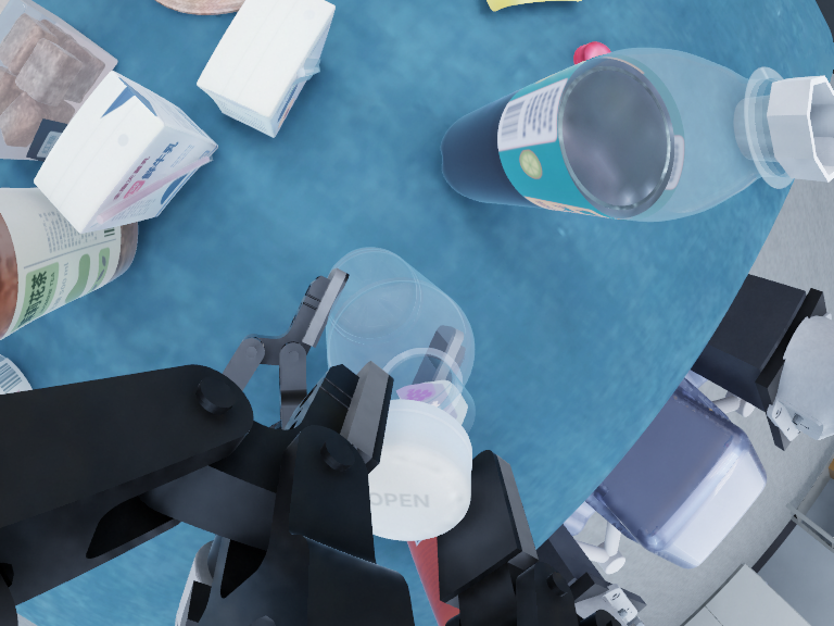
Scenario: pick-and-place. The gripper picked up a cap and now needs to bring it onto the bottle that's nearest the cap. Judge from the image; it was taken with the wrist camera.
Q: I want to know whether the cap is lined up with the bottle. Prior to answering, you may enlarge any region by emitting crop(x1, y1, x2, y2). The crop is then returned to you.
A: crop(260, 280, 520, 540)
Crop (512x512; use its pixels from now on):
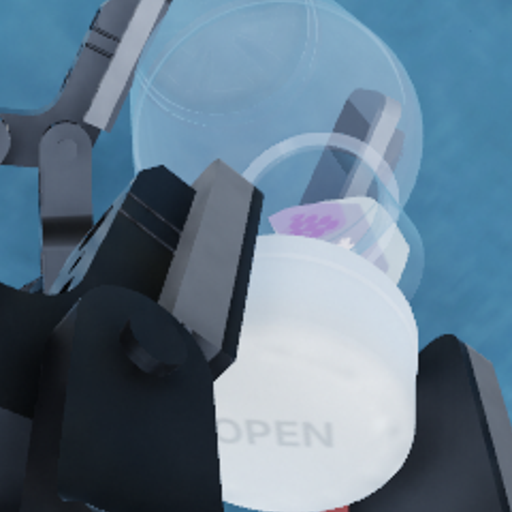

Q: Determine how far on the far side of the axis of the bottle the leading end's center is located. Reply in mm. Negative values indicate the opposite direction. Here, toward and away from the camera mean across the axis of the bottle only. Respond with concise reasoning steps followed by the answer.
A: Leading end at (289, 339), bottle at (317, 219)
Gap along the axis ≈ 35.4 mm
Pushed straight on, it lands at (247, 220)
Its miss has a component of 26.3 px nearer to the camera
Scale that way ≈ 5.21 px/mm
Offset = 26.3 / 5.21 = 5.0 mm
So: -5.0

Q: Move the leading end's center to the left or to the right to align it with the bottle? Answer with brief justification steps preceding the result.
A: Leading end at (289, 339), bottle at (317, 219)
Gap along the axis ≈ 35.4 mm
Pushed straight on, it lands at (247, 220)
Its miss has a component of 64.7 px to the left
Scale that way ≈ 5.93 px/mm
Offset = 64.7 / 5.93 = 10.9 mm
So: Right

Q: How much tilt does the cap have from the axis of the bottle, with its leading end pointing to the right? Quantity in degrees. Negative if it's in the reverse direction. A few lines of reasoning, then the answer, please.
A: Leading end at (289, 339)
10 mm back along its center line: (279, 391)
If it were straight, that would be at (305, 385)
The difference has a component of 26.9 px to the left
At about 8.28 px/mm, that's 26.9 / 8.28 = 3.2 mm
Its back end leans asin(3.2 / 10) = 19° that way, so its leading end points to the right
So: 19
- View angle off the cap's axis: 41°
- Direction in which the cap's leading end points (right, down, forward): [0.10, -0.36, 0.93]
